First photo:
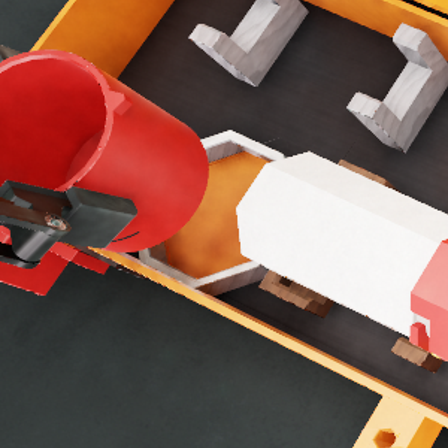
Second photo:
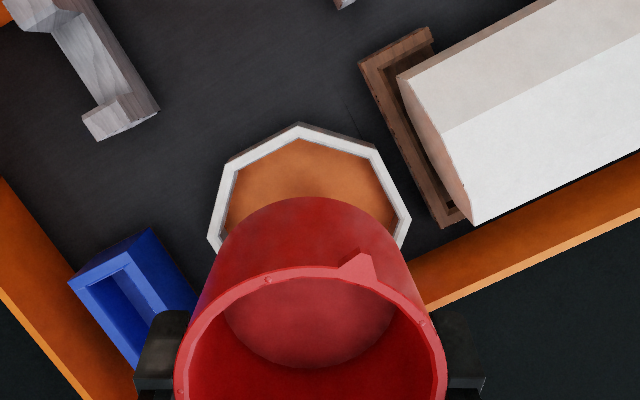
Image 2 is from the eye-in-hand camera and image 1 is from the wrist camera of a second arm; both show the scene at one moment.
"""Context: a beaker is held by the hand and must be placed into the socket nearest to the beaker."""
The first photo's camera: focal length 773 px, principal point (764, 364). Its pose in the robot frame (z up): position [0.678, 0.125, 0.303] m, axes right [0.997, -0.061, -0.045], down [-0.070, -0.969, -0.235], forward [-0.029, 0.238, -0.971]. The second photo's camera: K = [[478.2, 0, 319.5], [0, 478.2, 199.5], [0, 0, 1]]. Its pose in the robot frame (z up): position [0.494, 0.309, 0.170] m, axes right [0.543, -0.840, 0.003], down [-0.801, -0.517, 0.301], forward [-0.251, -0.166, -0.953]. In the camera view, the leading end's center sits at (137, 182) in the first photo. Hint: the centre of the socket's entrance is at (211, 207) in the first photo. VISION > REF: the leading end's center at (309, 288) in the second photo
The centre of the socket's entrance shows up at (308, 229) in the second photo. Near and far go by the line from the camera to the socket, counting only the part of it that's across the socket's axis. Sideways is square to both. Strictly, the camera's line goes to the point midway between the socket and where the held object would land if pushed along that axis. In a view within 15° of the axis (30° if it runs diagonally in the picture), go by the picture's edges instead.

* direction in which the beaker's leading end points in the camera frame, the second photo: [-0.03, -0.32, 0.95]
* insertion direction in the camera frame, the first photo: [0.04, 0.24, 0.97]

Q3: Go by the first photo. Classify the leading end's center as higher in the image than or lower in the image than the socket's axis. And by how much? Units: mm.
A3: lower, 6.0 mm

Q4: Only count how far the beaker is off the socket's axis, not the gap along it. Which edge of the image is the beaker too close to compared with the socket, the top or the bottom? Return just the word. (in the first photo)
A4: bottom
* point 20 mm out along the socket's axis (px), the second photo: (307, 252)
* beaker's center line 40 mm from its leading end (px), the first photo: (34, 129)
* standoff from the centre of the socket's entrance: 30.9 mm

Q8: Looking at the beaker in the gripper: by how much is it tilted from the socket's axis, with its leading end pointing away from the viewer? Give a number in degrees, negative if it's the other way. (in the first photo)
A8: 1
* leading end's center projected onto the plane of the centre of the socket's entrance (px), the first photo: (199, 217)

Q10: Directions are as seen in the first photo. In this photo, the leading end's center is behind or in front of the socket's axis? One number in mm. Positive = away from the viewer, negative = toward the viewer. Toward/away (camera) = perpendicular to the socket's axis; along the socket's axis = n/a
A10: 1.8

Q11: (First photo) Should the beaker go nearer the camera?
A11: Yes

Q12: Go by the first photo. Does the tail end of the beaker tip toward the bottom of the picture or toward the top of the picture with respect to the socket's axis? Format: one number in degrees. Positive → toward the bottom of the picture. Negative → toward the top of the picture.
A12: 2

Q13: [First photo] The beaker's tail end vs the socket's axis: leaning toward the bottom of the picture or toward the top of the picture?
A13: down
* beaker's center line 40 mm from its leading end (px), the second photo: (311, 383)
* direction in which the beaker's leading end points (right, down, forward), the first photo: [0.04, 0.20, 0.98]
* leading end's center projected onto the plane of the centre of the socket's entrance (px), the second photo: (311, 246)
